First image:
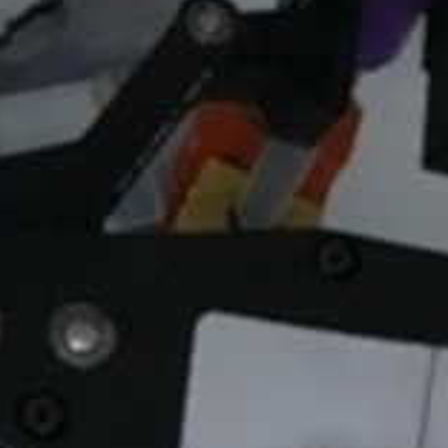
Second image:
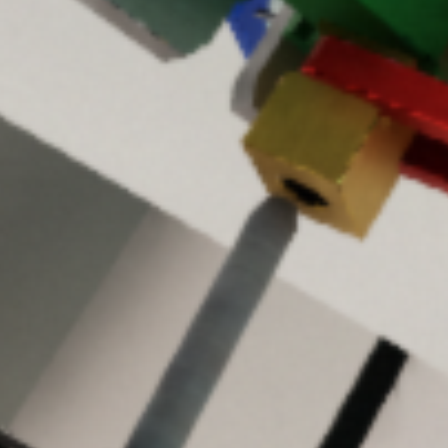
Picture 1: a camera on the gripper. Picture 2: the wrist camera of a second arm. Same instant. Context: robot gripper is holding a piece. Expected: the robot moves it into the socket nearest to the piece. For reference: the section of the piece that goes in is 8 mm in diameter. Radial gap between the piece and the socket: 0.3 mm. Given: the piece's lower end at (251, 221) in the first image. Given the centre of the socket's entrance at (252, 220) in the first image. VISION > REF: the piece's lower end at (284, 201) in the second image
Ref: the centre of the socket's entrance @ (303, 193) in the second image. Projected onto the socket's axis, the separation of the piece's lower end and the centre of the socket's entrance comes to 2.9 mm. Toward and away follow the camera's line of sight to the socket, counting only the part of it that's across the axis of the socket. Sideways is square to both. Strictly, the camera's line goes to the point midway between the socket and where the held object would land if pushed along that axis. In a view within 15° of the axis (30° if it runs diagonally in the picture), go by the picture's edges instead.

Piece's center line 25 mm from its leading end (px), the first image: (294, 143)
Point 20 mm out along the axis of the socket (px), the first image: (286, 167)
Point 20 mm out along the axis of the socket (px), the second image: (246, 289)
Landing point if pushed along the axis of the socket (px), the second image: (292, 188)
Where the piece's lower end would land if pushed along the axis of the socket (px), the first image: (246, 228)

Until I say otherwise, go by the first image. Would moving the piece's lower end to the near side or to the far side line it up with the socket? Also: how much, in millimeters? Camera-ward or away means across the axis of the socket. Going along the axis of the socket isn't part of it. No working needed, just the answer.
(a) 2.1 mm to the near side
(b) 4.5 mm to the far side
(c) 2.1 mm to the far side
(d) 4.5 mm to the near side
c

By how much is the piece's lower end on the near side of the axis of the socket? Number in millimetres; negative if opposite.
2.1

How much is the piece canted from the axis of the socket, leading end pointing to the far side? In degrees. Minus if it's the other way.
-3

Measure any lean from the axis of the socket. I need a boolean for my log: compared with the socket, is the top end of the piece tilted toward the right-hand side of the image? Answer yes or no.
no

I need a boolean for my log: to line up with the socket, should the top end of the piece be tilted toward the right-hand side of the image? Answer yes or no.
yes

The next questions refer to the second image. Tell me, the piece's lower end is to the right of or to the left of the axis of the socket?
Left

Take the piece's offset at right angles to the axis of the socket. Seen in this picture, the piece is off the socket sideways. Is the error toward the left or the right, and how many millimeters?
Toward the left, 2.0 mm
